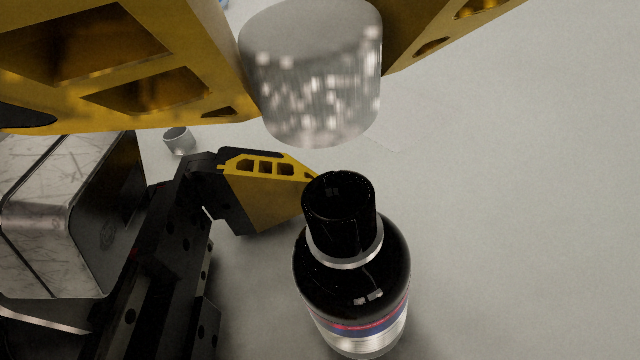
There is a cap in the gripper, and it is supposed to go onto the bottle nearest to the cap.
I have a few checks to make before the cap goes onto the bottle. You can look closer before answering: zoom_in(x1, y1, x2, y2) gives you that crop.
zoom_in(140, 0, 490, 350)
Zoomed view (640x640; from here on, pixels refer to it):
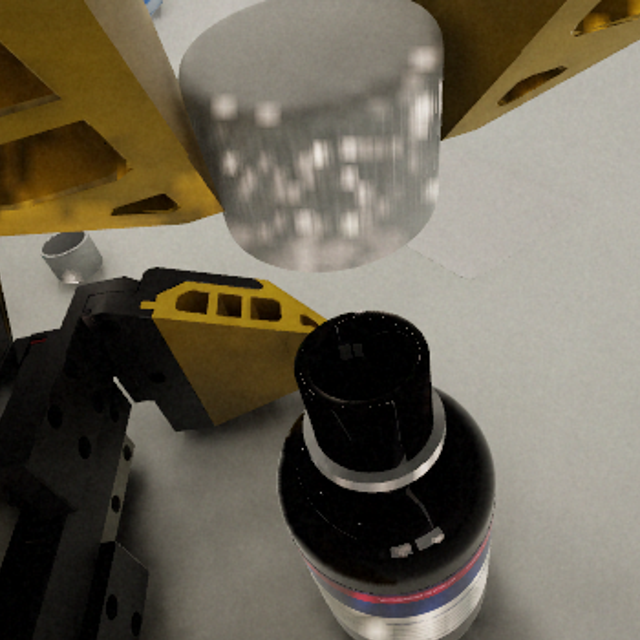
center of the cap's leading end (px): (329, 196)
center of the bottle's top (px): (360, 357)
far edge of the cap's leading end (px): (318, 139)
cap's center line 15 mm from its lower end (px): (312, 82)
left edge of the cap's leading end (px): (225, 215)
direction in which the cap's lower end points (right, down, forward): [0.12, 0.61, 0.78]
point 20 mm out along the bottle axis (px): (342, 265)
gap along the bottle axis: 31 mm
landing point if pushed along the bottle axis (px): (360, 354)
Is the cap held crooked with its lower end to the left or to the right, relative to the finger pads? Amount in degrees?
left, 1°
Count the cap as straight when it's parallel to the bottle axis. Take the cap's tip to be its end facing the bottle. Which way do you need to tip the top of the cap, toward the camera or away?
away
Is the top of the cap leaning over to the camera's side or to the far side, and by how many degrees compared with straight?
To the camera's side, 7 degrees.
